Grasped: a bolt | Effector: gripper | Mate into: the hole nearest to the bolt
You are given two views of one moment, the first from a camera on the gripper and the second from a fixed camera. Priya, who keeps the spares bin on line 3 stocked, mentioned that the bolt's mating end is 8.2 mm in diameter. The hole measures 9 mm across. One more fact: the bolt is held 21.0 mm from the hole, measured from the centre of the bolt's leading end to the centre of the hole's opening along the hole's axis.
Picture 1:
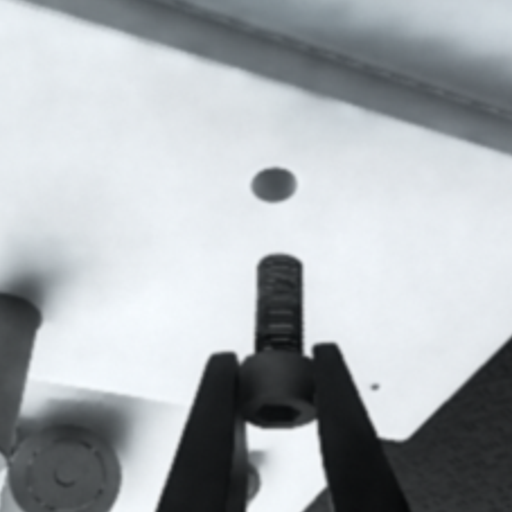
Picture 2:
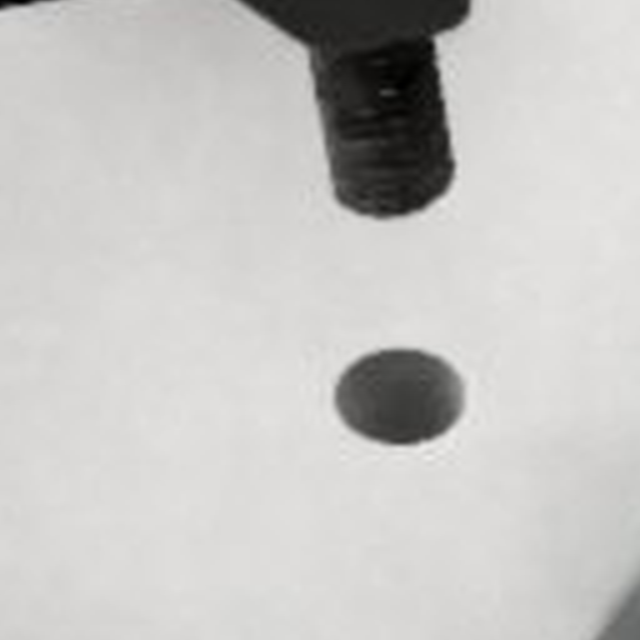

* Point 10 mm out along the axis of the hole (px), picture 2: (397, 296)
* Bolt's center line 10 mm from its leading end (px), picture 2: (373, 64)
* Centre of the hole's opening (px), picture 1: (274, 185)
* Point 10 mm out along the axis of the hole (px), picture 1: (276, 221)
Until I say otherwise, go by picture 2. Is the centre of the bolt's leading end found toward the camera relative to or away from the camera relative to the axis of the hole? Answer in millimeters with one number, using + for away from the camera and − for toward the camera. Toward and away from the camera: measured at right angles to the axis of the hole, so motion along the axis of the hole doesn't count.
-0.1
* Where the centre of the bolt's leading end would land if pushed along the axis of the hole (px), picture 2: (401, 396)
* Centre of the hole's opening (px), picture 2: (400, 395)
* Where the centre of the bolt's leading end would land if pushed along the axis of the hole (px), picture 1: (275, 185)
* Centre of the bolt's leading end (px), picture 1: (280, 265)
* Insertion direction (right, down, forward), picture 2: [-0.09, 0.64, 0.76]
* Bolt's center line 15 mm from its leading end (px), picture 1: (279, 339)
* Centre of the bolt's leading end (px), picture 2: (394, 181)
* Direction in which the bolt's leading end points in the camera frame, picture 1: [0.01, -0.81, 0.59]
